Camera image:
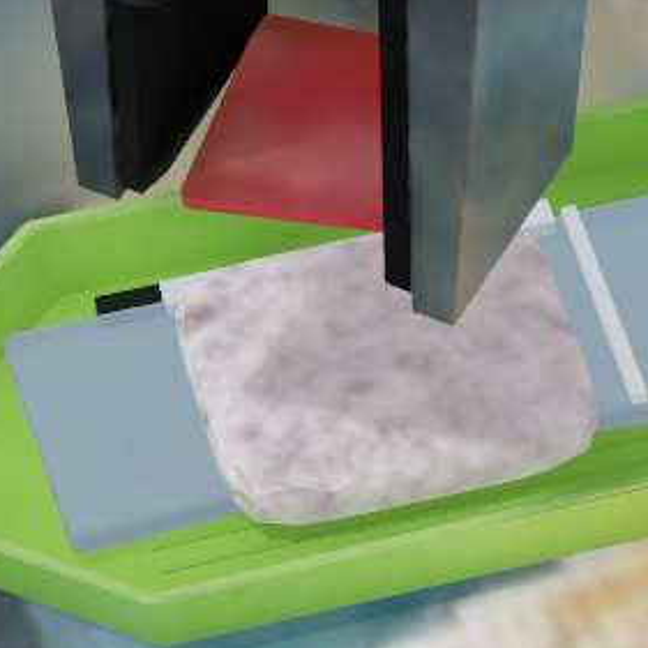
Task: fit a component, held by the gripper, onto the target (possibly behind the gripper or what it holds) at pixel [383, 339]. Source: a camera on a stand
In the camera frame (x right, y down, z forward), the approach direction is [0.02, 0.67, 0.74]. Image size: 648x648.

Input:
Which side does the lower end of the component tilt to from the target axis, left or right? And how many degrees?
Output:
1° left

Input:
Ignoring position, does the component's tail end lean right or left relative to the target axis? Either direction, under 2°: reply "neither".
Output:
neither

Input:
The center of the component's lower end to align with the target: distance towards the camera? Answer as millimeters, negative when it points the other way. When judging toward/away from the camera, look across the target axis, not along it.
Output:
-7.4

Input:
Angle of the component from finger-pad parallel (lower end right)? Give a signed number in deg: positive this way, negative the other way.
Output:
1
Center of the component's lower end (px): (340, 139)
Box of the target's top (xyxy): [179, 198, 592, 485]
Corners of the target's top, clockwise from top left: (179, 269), (513, 198), (592, 410), (250, 485)
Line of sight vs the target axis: 42°
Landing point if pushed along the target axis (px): (355, 400)
